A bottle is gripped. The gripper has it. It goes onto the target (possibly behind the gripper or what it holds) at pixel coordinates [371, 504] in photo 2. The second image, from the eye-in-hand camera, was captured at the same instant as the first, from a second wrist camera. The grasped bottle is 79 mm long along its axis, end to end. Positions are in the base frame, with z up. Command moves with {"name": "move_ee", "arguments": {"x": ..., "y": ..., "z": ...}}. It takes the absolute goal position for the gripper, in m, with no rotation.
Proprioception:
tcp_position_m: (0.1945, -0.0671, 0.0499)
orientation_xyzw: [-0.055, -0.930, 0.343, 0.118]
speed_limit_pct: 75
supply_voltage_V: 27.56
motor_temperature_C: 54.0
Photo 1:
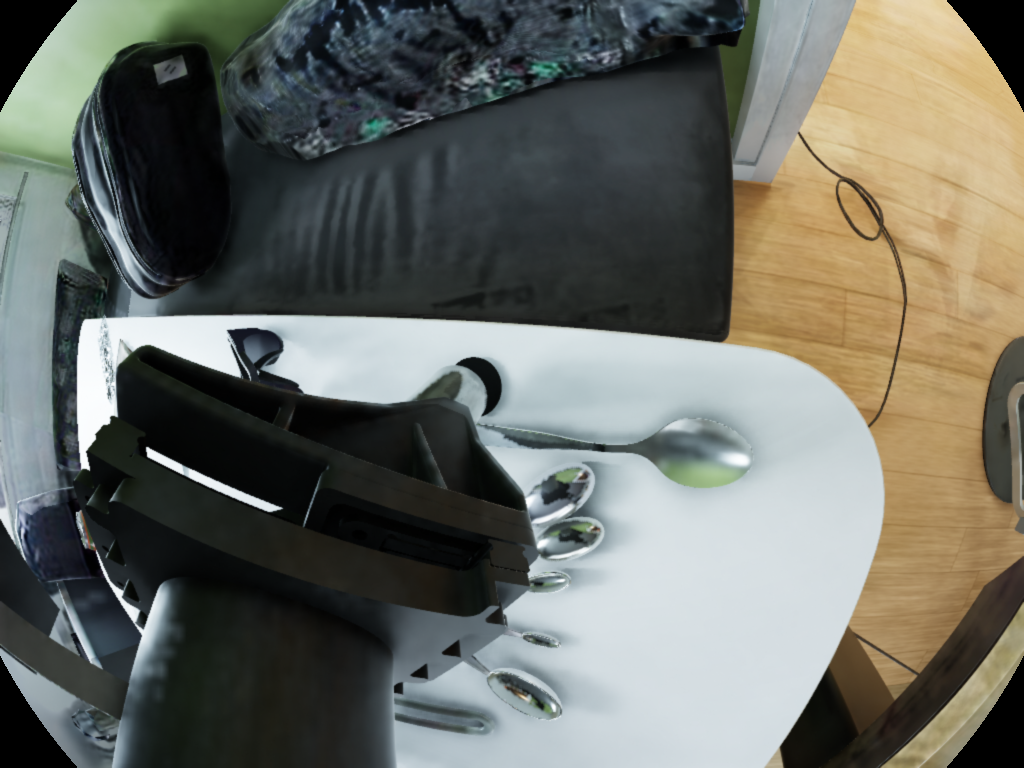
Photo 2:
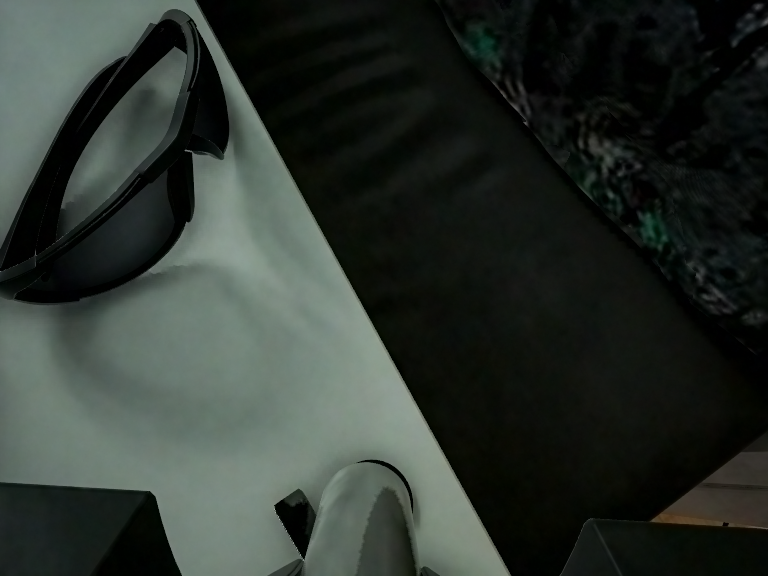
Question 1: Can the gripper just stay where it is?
{"name": "move_ee", "arguments": {"x": 0.1945, "y": -0.0671, "z": 0.0499}}
